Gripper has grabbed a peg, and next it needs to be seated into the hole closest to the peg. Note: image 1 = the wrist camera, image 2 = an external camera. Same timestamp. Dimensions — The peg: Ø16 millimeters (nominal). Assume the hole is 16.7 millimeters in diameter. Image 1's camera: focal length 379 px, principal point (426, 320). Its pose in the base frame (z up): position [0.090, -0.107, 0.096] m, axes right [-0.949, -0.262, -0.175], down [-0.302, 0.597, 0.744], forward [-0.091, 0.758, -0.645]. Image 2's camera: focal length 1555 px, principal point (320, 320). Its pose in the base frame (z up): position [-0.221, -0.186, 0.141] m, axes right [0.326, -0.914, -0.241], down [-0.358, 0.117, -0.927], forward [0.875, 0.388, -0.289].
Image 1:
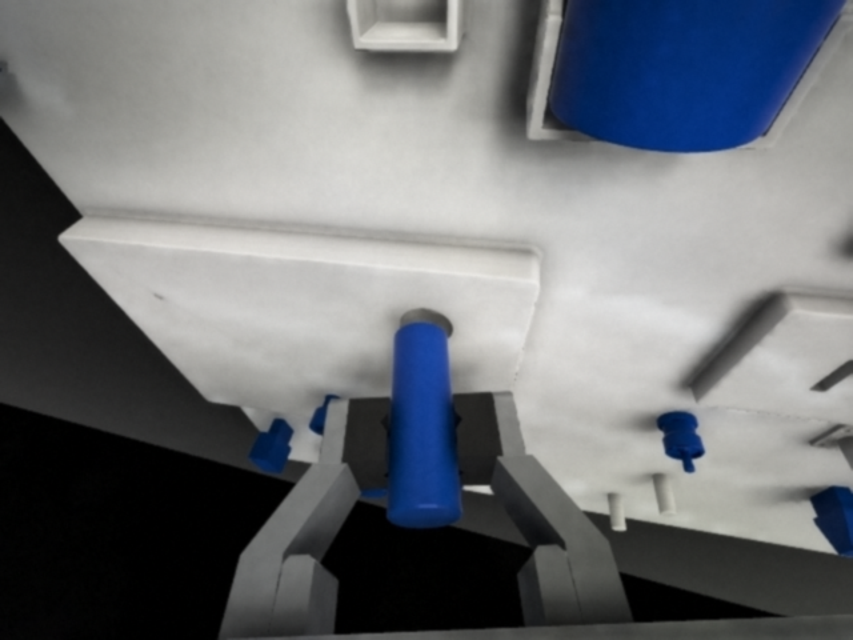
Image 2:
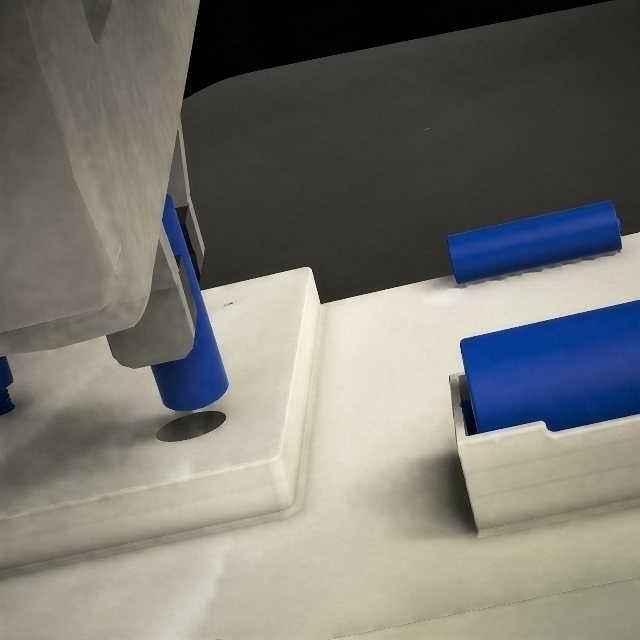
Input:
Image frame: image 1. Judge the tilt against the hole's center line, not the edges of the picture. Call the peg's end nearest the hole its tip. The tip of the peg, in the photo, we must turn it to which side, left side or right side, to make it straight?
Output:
right

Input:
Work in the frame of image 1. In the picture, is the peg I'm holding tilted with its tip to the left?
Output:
Yes

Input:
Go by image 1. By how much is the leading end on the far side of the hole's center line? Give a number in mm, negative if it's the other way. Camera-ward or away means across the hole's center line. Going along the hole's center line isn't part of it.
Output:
-3.2

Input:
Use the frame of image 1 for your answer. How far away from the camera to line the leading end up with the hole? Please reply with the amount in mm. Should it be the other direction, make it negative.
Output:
3.2

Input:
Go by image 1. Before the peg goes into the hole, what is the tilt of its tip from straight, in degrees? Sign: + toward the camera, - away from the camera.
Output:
-3°

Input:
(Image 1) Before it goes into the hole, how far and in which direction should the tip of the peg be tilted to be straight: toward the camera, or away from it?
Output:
3° toward the camera
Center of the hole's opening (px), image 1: (426, 327)
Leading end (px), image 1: (420, 339)
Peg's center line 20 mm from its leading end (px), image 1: (421, 398)
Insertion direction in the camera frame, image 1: [0.17, -0.74, 0.65]
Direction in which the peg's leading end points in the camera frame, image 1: [-0.03, -0.74, 0.67]
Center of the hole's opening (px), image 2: (190, 425)
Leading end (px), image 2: (196, 392)
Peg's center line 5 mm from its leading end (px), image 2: (190, 374)
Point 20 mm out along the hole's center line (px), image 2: (167, 346)
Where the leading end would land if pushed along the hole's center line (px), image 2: (204, 422)
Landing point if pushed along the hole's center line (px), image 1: (425, 320)
